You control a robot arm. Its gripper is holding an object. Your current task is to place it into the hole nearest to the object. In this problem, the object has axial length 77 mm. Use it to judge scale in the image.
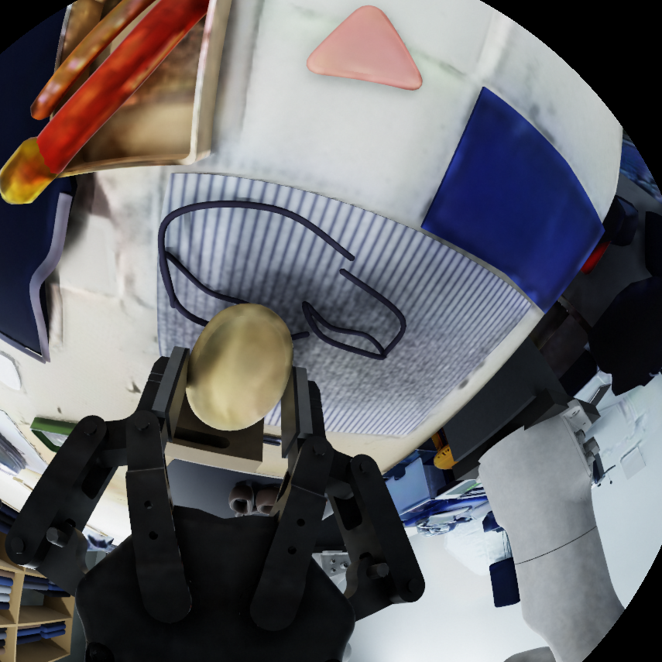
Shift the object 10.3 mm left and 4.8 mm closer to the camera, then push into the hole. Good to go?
Not yet. Tilt the object's rear end 8° closer to the camera, pivoting on its leading end. Then make that move, and slide it straight in.
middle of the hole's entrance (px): (197, 437)
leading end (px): (219, 427)
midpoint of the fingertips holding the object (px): (237, 377)
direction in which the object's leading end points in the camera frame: [-0.34, 0.74, 0.58]
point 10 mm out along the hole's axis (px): (199, 428)
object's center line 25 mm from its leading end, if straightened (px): (229, 403)
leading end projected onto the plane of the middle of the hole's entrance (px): (216, 436)
